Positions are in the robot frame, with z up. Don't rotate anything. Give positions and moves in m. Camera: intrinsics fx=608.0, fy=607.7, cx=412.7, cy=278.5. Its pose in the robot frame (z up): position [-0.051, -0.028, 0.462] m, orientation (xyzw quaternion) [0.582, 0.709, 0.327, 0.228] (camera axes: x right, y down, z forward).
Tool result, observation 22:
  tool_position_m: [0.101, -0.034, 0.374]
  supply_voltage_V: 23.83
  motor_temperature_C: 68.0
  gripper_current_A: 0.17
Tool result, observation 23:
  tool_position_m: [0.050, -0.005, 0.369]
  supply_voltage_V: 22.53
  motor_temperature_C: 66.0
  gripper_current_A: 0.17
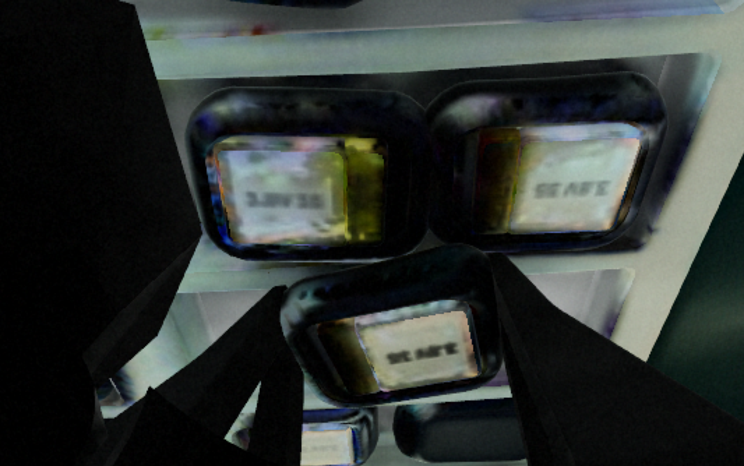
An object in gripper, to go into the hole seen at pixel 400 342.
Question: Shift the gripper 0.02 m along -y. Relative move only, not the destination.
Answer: [0.000, -0.020, 0.000]
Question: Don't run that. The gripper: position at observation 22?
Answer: [0.101, -0.034, 0.374]
